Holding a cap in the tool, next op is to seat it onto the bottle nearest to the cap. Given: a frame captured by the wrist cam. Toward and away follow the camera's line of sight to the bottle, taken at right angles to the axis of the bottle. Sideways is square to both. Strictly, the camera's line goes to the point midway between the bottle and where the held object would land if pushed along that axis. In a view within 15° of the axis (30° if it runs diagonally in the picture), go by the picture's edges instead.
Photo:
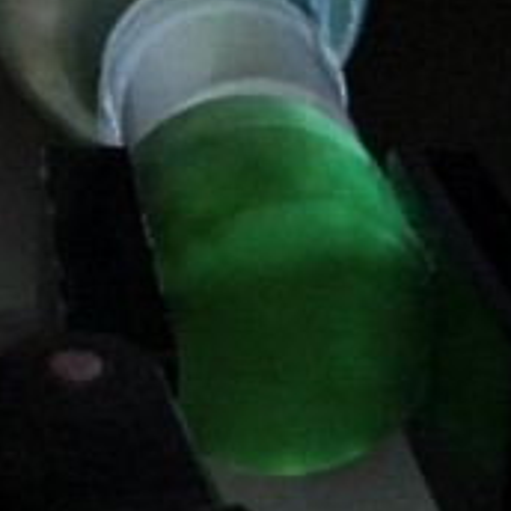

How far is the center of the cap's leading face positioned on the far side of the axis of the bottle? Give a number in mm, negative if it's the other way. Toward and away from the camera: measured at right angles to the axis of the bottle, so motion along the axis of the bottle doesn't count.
2.4

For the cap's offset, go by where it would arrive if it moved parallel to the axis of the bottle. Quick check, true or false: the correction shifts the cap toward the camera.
True

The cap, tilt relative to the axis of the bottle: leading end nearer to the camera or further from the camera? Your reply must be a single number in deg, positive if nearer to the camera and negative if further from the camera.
2.7

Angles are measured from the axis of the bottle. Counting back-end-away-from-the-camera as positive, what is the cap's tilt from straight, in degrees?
2.7 degrees
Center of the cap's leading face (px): [242, 222]
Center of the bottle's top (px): [252, 188]
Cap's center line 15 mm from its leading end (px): [271, 300]
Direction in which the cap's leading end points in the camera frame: [-0.01, -0.33, 0.94]
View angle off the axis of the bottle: 23.2°
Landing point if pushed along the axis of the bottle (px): [240, 218]
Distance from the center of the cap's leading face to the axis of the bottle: 3.1 mm
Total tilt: 2.8°
